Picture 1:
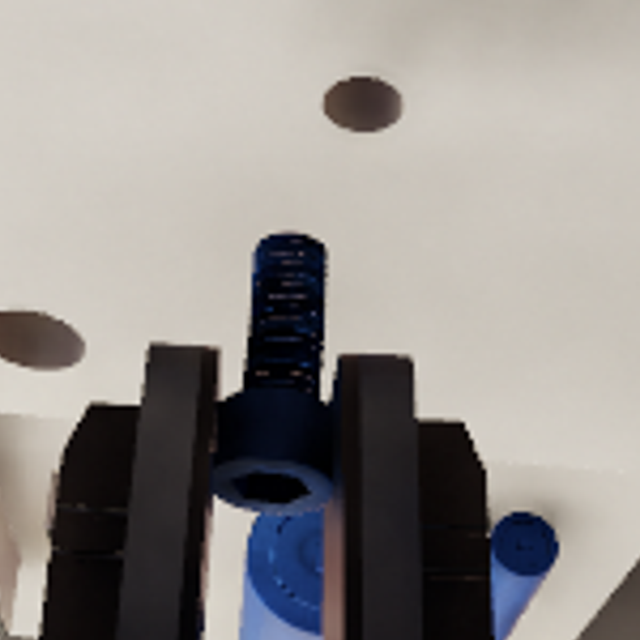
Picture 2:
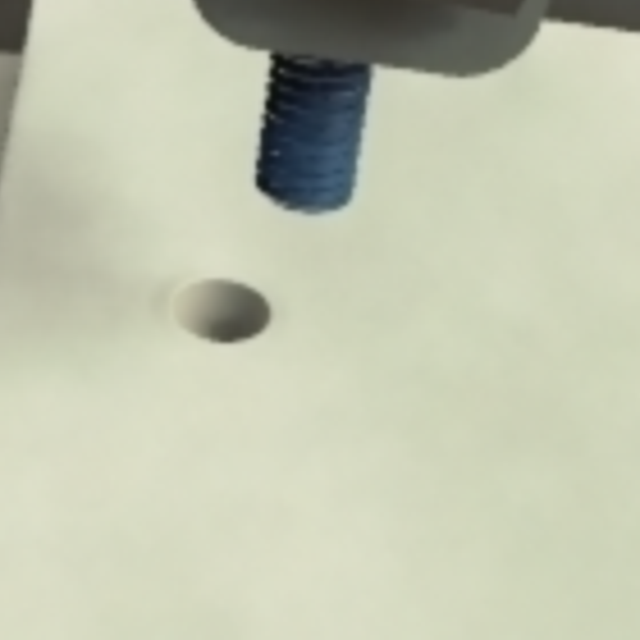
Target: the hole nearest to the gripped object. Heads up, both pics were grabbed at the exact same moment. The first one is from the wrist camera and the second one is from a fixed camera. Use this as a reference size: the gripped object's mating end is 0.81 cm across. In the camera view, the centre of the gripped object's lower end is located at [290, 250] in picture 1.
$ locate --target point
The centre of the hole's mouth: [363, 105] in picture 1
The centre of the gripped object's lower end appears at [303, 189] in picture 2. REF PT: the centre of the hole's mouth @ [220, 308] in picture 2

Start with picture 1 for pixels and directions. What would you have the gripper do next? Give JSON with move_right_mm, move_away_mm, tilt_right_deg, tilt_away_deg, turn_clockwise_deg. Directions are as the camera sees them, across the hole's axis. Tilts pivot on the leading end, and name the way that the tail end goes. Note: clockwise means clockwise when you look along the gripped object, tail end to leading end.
{"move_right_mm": 6.6, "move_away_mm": -4.2, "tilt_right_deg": -1, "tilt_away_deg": 0, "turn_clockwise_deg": 0}
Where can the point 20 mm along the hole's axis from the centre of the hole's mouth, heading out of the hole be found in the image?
[354, 249]
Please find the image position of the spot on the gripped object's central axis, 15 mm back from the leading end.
[281, 371]
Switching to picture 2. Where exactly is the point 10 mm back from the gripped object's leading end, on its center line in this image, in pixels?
[320, 76]
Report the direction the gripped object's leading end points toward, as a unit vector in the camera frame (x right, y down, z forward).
[-0.09, 0.75, 0.66]
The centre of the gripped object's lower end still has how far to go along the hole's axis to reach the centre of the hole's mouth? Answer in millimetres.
17.7 mm
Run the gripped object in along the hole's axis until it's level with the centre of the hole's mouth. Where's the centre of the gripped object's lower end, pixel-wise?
[275, 356]
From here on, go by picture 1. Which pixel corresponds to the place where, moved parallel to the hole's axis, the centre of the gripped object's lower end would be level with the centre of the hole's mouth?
[303, 125]
